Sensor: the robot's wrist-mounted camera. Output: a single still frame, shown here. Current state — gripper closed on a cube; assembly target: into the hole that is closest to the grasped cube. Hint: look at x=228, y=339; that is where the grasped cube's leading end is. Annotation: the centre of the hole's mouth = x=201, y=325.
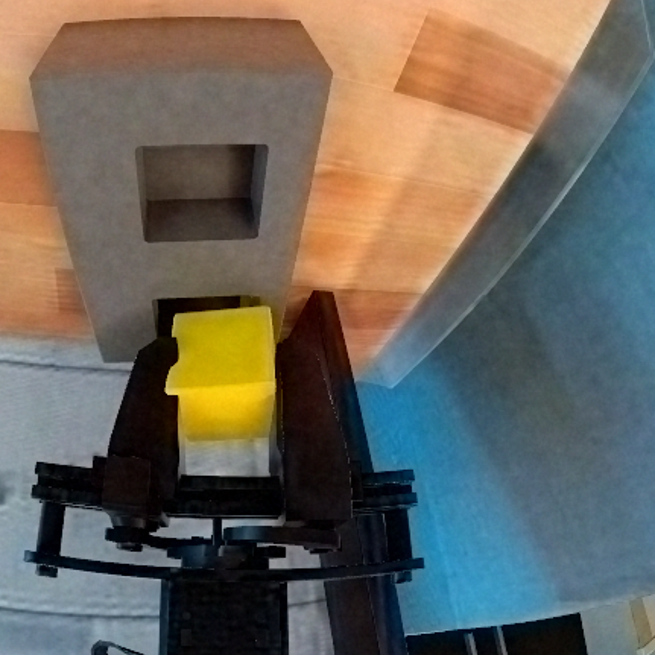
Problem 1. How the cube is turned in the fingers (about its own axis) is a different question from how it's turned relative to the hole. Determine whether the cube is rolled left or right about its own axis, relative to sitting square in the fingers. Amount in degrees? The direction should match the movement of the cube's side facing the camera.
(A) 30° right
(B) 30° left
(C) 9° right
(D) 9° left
D

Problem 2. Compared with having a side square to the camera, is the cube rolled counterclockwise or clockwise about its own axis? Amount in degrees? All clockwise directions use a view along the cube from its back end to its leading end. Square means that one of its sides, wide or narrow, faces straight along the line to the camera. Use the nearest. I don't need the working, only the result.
9° counterclockwise

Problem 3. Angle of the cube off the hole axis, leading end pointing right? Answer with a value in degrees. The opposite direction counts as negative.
6

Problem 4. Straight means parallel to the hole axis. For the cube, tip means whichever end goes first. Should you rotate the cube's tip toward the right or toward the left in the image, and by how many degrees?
Toward the left, 6°

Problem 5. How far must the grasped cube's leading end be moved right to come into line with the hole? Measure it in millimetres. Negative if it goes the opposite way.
-7.9

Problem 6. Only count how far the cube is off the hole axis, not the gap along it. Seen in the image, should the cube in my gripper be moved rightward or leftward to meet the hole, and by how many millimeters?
Leftward, 7.9 mm

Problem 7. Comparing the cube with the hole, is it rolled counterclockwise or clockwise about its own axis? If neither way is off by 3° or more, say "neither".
Counterclockwise

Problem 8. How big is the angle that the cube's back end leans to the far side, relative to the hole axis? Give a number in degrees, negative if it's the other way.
-7

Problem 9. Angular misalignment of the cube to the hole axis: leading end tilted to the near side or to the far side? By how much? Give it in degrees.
7° to the far side

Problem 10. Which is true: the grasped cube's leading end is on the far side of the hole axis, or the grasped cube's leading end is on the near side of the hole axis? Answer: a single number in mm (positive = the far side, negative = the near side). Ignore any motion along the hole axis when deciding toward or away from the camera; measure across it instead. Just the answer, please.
0.7

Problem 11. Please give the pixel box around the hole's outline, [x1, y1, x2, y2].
[151, 294, 251, 352]

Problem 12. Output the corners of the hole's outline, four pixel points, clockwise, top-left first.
x=151, y=299, x=251, y=294, x=244, y=348, x=158, y=352

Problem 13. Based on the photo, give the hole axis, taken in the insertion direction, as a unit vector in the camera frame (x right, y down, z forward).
[-0.12, -0.73, 0.67]

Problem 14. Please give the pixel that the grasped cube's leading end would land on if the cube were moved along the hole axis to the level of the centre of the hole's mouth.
x=226, y=325
